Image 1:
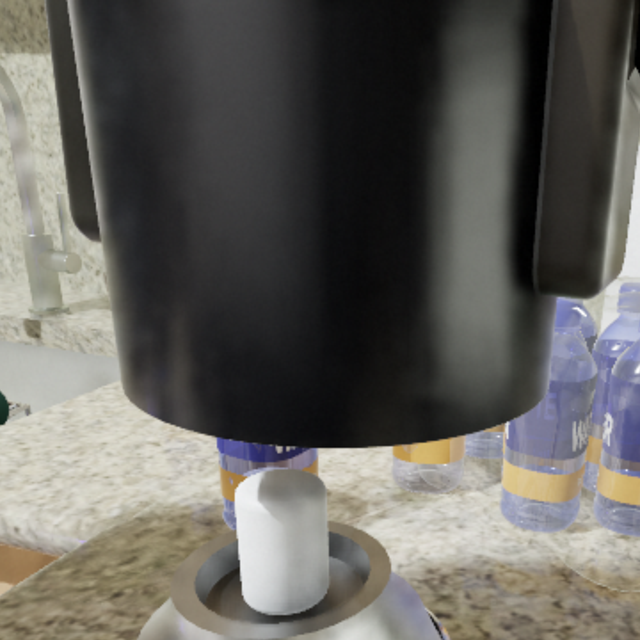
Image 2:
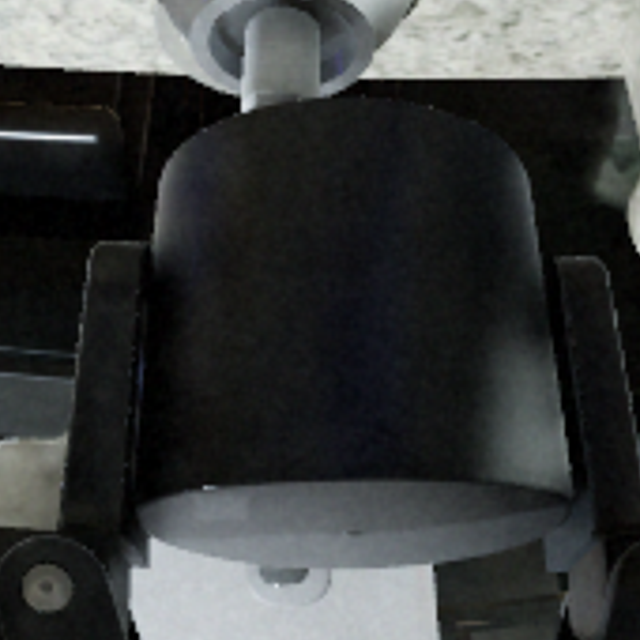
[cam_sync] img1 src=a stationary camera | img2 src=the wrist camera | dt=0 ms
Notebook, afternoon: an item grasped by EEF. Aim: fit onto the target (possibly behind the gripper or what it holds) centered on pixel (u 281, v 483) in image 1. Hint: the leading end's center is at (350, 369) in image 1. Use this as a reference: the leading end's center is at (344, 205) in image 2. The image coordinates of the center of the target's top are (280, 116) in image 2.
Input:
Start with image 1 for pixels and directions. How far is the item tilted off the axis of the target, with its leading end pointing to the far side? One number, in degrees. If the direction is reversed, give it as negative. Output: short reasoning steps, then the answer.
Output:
If it were straight, the item would be seen about 72° from end-on
It's seen about 72° from end-on
Its rear end leans 72 - 72 = 0°
Final answer: 0
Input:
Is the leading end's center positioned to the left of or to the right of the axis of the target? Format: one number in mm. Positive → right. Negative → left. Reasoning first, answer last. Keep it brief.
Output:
Leading end at (350, 369), target at (281, 483)
Gap along the axis ≈ 17.0 mm
Pushed straight on, it lands at (352, 487)
Its miss has a component of 70.6 px right
Scale that way ≈ 7.6 px/mm
Offset = 70.6 / 7.6 = 9.3 mm
Final answer: 9.3
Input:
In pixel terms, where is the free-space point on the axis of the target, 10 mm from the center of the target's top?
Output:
(277, 415)
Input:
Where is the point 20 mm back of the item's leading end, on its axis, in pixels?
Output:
(348, 207)
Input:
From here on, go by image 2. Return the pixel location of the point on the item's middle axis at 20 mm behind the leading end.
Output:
(347, 335)
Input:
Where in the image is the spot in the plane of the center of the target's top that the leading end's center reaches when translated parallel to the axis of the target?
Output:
(342, 108)
